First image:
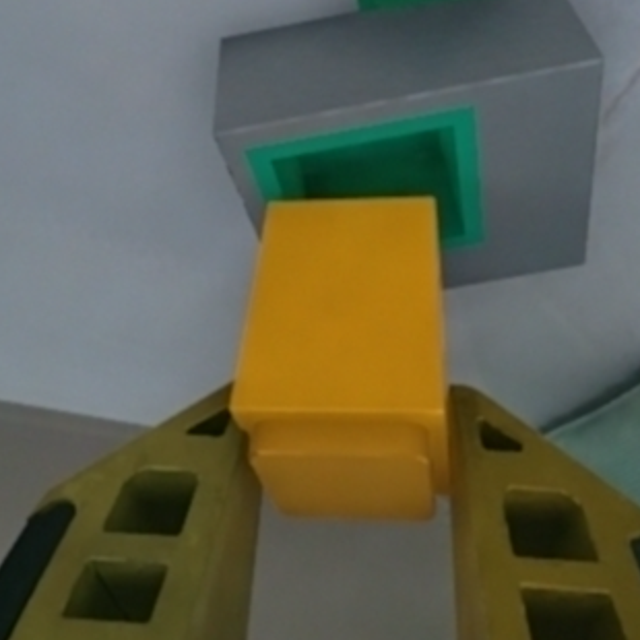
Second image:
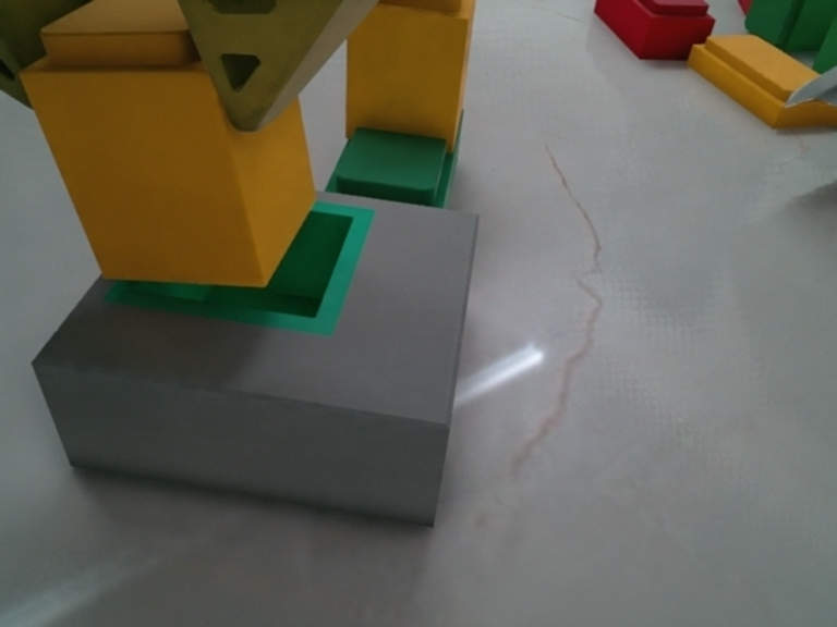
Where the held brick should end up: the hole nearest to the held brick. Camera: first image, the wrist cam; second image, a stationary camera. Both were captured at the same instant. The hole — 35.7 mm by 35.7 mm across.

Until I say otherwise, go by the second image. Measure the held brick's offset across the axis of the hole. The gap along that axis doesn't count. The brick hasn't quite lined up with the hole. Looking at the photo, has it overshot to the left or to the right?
It has overshot to the left.
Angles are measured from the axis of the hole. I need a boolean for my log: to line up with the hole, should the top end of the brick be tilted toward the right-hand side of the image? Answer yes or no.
yes
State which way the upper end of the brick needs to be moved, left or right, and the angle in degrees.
Right, 8 degrees
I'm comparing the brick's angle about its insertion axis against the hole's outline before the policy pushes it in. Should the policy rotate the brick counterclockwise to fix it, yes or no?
Yes.
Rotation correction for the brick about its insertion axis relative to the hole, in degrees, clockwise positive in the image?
-2
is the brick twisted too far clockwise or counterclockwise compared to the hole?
clockwise
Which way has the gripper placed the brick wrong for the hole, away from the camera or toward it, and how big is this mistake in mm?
Toward the camera, 3.6 mm.
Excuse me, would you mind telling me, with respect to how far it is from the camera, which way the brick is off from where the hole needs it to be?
Too near the camera
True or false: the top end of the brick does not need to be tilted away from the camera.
True
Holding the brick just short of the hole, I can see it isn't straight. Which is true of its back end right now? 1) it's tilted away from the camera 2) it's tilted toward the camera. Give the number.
1
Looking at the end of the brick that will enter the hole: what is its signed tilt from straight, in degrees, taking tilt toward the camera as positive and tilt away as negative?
5°
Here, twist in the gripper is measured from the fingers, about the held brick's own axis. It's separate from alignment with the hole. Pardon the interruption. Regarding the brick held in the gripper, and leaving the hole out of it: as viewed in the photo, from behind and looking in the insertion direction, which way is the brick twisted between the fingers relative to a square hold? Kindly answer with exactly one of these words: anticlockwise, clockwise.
anticlockwise
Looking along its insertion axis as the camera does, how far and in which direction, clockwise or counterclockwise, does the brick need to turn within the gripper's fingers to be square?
It needs to turn 5° clockwise in the fingers.
